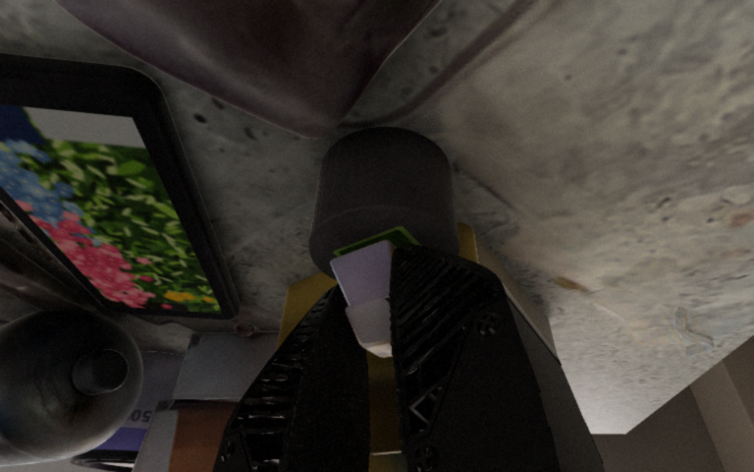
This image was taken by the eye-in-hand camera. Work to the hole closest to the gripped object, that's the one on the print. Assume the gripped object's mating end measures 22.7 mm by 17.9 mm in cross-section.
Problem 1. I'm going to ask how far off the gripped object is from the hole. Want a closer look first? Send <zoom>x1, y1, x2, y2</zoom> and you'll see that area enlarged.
<zoom>260, 180, 480, 400</zoom>
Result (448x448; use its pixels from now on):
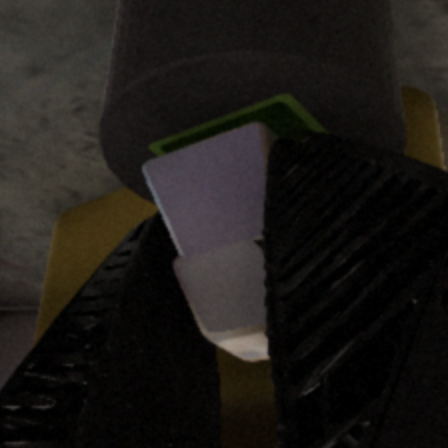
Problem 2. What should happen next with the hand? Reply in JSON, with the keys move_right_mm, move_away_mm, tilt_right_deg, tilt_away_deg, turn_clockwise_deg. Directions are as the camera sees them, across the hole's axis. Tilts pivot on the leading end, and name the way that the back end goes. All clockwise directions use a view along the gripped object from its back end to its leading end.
{"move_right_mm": 4.2, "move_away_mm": 4.1, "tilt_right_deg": -7, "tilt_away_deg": -1, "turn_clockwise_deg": -6}
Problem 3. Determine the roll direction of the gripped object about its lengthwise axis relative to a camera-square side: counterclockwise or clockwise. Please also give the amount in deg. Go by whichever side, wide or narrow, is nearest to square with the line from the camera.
25° counterclockwise
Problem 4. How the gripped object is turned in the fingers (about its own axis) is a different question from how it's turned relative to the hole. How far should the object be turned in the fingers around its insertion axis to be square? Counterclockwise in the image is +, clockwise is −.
7°
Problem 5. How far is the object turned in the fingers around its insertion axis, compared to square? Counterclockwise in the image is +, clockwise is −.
-7°
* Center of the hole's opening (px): (251, 153)
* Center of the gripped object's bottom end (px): (226, 163)
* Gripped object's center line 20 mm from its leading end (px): (237, 275)
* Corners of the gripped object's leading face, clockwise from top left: (139, 160), (262, 115), (309, 165), (195, 205)
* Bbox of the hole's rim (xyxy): [157, 99, 343, 198]
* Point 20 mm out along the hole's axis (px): (249, 259)
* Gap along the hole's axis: 4.8 mm
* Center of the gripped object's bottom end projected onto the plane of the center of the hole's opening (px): (227, 139)
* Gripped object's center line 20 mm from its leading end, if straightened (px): (221, 275)
